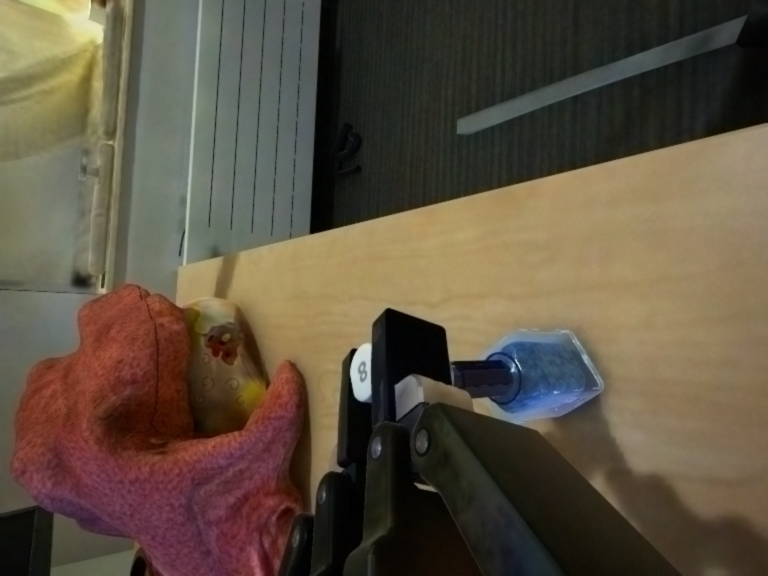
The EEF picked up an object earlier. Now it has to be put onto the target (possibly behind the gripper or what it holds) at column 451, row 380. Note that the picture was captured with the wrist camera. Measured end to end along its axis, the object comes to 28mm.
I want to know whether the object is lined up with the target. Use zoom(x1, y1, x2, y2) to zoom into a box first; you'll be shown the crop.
zoom(320, 320, 510, 510)
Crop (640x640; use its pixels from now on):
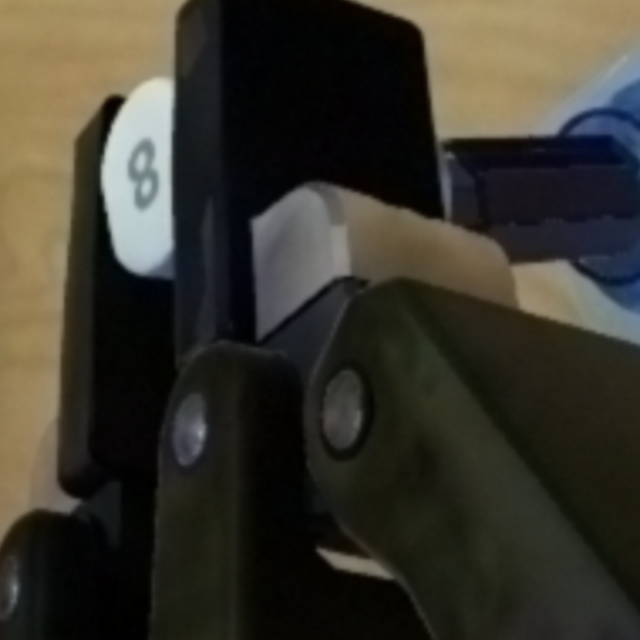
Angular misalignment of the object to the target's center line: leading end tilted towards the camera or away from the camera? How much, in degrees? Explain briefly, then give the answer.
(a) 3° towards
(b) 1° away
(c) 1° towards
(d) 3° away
Leading end at (392, 200)
20 mm back along its center line: (216, 181)
If it were straight, that would be at (223, 210)
The difference has a component of 7.1 px away from the camera
At about 6.49 px/mm, that's 7.1 / 6.49 = 1.1 mm
Its rear end leans asin(1.1 / 20) = 3° that way, so its leading end points towards the camera
=> a
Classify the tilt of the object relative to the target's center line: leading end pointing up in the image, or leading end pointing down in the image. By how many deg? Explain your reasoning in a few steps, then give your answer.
Leading end at (392, 200)
20 mm back along its center line: (216, 181)
If it were straight, that would be at (223, 210)
The difference has a component of 29.5 px up in the image
At about 11.38 px/mm, that's 29.5 / 11.38 = 2.6 mm
Its rear end leans asin(2.6 / 20) = 7° that way, so its leading end points down in the image
=> 7° down
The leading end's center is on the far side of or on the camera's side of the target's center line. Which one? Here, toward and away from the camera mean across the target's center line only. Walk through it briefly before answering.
Leading end at (392, 200), target at (441, 205)
Gap along the axis ≈ 7.9 mm
Pushed straight on, it lands at (452, 196)
Its miss has a component of 11.1 px towards the camera
Scale that way ≈ 6.98 px/mm
Offset = 11.1 / 6.98 = 1.6 mm
=> Camera's side
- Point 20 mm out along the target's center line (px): (283, 215)
